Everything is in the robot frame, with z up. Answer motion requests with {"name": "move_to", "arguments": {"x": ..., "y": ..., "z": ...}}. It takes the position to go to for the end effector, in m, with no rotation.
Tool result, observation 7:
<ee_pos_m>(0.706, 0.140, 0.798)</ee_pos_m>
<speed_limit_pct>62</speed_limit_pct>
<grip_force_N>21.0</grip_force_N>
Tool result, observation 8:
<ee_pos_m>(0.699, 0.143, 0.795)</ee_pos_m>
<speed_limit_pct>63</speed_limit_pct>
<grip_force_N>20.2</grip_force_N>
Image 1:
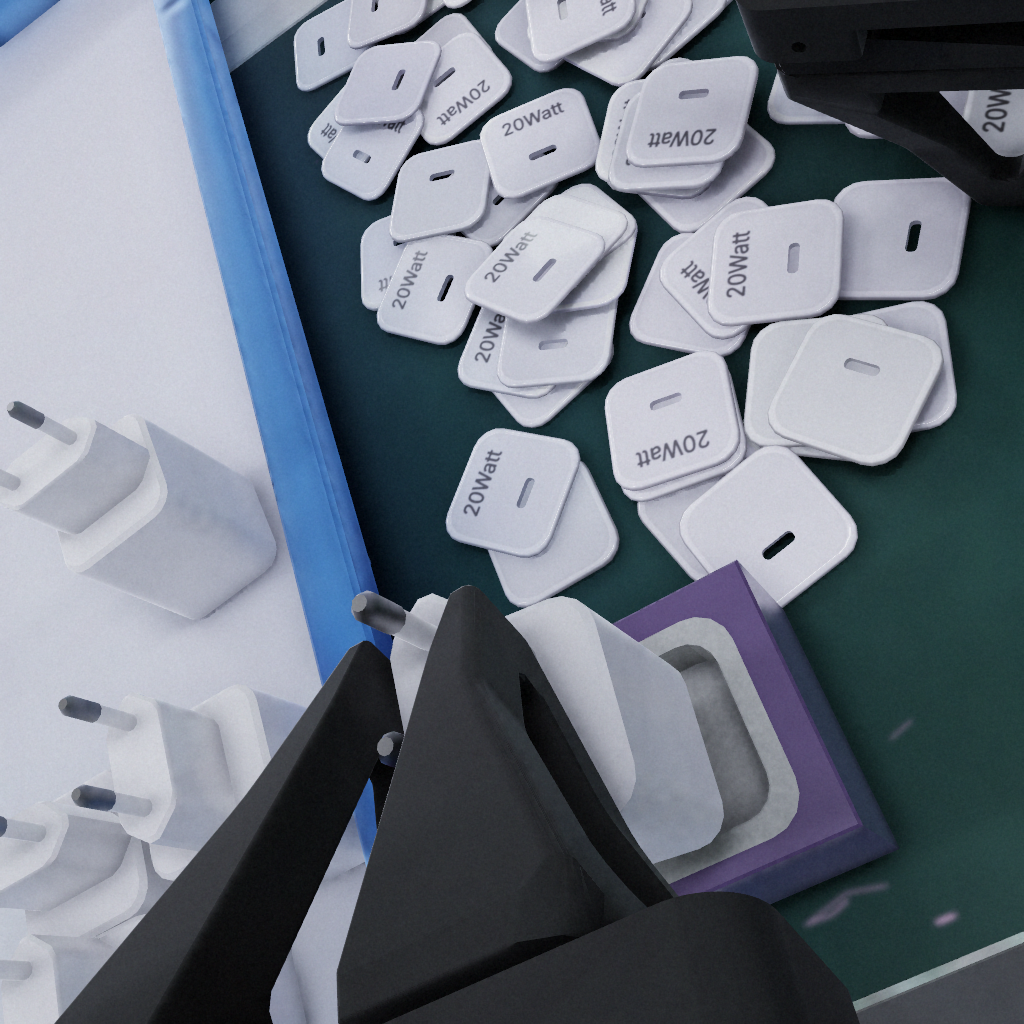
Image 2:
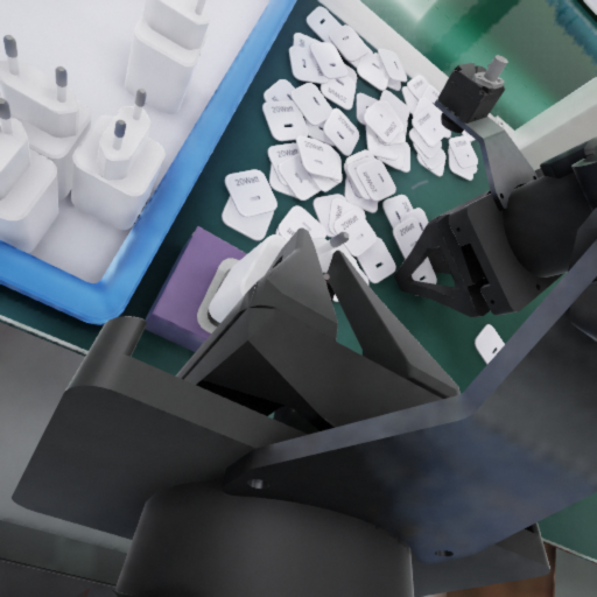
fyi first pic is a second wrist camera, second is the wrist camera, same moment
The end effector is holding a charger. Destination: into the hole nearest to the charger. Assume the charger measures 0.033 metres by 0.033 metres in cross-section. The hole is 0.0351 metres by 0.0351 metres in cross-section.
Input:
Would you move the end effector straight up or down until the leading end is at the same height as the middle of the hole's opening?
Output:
{"name": "move_to", "arguments": {"x": 0.699, "y": 0.143, "z": 0.778}}
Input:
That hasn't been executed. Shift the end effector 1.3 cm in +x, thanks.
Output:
{"name": "move_to", "arguments": {"x": 0.712, "y": 0.143, "z": 0.795}}
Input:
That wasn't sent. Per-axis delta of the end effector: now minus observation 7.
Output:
(-0.007, 0.003, -0.003)
